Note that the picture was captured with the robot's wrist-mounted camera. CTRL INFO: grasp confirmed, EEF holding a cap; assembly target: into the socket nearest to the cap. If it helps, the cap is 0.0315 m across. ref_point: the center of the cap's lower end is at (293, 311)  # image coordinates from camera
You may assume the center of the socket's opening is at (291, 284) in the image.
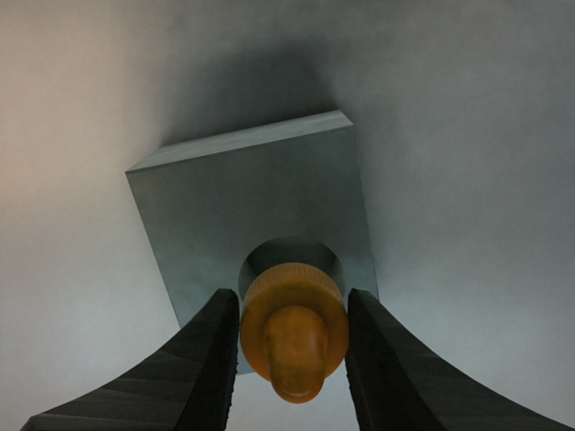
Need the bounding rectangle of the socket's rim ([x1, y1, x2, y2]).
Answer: [238, 235, 345, 329]
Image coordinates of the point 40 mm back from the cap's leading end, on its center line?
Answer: (297, 372)
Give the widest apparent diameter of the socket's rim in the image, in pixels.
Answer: 108 px
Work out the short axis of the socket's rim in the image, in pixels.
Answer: 94 px
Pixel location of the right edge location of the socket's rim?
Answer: (345, 283)
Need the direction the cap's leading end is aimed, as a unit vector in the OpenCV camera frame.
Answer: [-0.01, -0.10, 1.00]
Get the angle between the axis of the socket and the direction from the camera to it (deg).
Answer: 30°
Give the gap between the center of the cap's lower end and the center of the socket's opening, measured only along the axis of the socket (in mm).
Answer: 16.2 mm
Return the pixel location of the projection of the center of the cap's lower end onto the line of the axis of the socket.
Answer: (292, 311)
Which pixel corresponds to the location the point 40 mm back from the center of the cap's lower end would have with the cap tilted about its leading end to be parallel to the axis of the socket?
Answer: (295, 414)
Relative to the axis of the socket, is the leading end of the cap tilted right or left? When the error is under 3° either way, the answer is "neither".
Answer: neither
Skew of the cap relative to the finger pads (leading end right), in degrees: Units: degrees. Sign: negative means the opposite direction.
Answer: 0
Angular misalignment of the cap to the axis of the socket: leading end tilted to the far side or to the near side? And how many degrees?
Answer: Far side, 15°
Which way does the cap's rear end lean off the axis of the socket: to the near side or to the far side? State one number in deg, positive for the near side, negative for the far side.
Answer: +15
